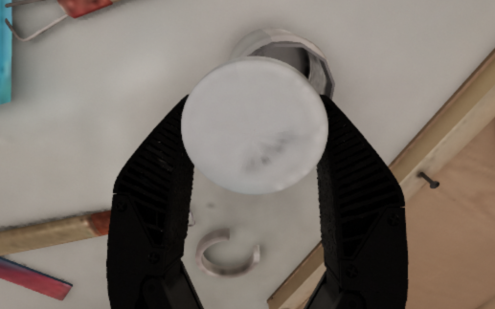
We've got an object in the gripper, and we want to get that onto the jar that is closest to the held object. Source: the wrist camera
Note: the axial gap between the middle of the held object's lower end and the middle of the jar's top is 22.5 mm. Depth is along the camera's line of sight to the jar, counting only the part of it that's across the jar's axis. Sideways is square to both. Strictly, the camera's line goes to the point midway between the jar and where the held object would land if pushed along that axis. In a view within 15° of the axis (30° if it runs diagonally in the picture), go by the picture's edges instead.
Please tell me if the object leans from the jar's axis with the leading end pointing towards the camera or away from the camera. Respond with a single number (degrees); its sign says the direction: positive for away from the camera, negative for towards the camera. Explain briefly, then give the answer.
Leading end at [253, 126]
10 mm back along its center line: [252, 135]
If it were straight, that would be at [256, 136]
The difference has a component of 2.3 px towards the camera
At about 2.19 px/mm, that's 2.3 / 2.19 = 1.1 mm
Its back end leans asin(1.1 / 10) = 6° that way, so its leading end points away from the camera
Final answer: 6
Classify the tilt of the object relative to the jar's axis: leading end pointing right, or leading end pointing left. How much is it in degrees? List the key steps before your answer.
Leading end at [253, 126]
10 mm back along its center line: [252, 135]
If it were straight, that would be at [256, 136]
The difference has a component of 2.8 px left
At about 2.48 px/mm, that's 2.8 / 2.48 = 1.1 mm
Its back end leans asin(1.1 / 10) = 6° that way, so its leading end points right
Final answer: 6° right
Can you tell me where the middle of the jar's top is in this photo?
[283, 96]
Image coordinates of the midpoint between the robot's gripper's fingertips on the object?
[255, 87]
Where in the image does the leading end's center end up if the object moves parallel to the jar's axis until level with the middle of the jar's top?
[249, 107]
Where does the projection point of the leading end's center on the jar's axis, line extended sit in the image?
[294, 113]
